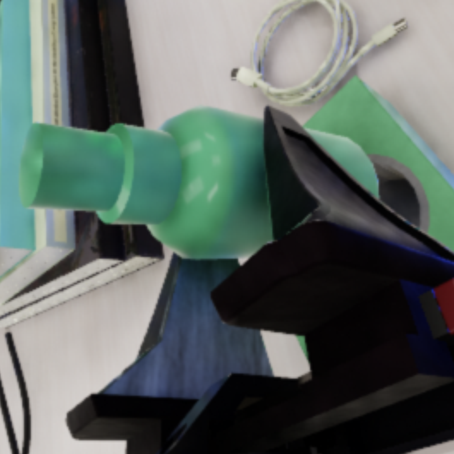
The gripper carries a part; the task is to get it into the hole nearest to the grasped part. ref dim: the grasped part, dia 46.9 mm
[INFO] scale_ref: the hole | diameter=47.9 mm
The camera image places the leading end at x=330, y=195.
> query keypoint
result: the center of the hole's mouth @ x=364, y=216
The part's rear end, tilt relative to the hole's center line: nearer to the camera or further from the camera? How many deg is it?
Further, 9°

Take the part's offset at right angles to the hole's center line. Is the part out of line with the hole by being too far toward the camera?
No

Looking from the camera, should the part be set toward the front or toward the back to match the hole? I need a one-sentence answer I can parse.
It should be set toward the front.

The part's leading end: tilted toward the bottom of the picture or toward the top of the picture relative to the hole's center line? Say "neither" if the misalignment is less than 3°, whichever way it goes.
Up

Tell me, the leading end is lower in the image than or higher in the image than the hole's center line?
Higher

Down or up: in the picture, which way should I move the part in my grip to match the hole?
down
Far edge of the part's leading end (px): x=291, y=181
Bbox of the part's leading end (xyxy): [290, 137, 380, 254]
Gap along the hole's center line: 25.1 mm
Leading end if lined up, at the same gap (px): x=335, y=207
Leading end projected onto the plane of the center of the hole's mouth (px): x=359, y=205
